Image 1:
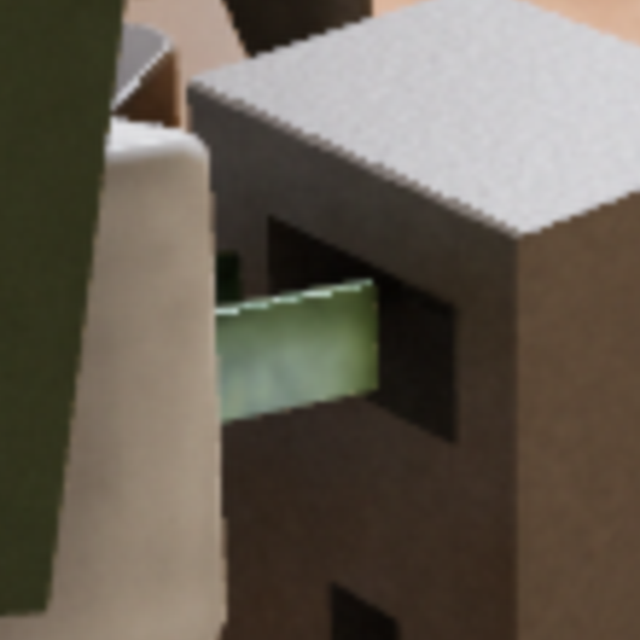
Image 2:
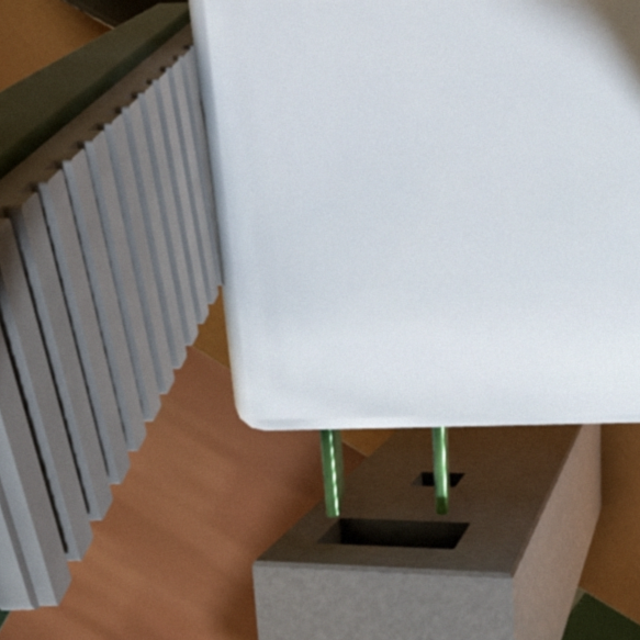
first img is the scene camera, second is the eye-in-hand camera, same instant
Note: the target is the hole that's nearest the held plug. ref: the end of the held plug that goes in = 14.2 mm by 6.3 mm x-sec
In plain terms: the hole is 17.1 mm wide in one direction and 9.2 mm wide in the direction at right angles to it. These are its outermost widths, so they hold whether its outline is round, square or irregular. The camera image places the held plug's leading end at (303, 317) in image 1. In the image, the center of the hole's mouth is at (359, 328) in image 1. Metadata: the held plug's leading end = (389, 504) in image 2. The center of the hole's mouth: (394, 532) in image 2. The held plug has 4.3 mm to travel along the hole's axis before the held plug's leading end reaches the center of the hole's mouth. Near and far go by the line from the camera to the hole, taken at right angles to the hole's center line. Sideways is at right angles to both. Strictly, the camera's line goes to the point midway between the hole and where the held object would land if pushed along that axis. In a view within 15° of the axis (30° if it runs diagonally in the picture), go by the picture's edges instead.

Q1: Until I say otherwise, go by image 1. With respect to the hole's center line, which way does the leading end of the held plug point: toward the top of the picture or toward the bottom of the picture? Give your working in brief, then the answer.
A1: Leading end at (303, 317)
10 mm back along its center line: (169, 343)
If it were straight, that would be at (172, 368)
The difference has a component of 24.3 px toward the top of the picture
At about 17.47 px/mm, that's 24.3 / 17.47 = 1.4 mm
Its tail end leans asin(1.4 / 10) = 8° that way, so its leading end points toward the bottom of the picture
So: down
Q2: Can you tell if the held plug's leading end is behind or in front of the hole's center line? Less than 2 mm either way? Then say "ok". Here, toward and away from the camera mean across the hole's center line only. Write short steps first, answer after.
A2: Image 1: leading end at (303, 317), hole at (359, 328)
Image 2: leading end at (389, 504), hole at (394, 532)
Let g be the gap along the axis, d the offset away from image 1's camera, and s the offset downward in image 1
s ≈ -1.8 mm
In image 1 it looks 2.9 mm out along the axis: 0.81 g + 0.59 d = 2.9
In image 2 it looks -0.4 mm across the axis (right is positive): 0.96 d - 0.27 s = -0.4
Solving: g = 4.3 mm, d = -0.9 mm
So: ok
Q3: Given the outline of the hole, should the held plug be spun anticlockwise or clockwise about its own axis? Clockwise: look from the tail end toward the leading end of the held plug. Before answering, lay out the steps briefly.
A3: Across its leading end, its midline runs from (301, 265) to (304, 369)
Matched to the hole, that would run from (307, 268) to (298, 367)
So it's rolled about 12° anticlockwise
So: clockwise
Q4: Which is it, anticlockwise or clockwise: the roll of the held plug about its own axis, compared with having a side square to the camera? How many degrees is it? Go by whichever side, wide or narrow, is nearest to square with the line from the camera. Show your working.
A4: Across its leading end, its midline runs from (301, 265) to (304, 369)
Square to the camera, that would run from (292, 265) to (313, 370)
So it's rolled about 15° clockwise
So: 15° clockwise
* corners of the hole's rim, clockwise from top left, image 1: (267, 213), (456, 306), (457, 448), (269, 347)
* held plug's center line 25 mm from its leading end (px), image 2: (377, 302)
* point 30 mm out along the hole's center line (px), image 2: (381, 287)
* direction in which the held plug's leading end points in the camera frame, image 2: [0.02, 0.93, 0.36]
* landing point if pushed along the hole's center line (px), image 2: (391, 538)
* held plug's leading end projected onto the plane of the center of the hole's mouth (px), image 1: (357, 296)
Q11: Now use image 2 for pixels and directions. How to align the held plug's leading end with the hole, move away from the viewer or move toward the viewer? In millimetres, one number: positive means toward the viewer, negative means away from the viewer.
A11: -2.0
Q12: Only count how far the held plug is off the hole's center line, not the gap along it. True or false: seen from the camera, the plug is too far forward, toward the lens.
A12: True
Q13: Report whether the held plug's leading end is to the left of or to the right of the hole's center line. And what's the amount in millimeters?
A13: 0.4 mm left
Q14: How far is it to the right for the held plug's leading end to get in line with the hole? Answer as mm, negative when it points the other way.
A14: 0.4
